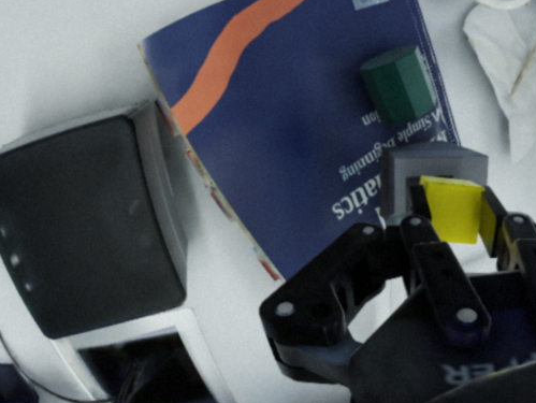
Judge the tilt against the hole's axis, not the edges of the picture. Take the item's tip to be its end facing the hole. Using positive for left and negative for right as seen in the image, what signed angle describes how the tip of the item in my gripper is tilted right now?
-4.8°
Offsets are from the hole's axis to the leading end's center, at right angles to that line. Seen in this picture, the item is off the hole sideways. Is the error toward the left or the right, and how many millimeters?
Toward the right, 3.6 mm
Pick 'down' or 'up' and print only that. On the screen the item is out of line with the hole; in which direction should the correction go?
down
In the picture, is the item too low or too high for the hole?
It's too high in the picture.
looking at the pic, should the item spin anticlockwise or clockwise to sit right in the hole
anticlockwise
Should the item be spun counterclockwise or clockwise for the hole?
Counterclockwise
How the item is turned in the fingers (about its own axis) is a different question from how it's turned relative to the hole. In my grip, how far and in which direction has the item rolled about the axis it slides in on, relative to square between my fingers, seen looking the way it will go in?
6.9° clockwise
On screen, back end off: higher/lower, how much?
Higher, 5.9°
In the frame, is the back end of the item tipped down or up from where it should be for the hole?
up
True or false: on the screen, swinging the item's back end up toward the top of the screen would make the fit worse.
True
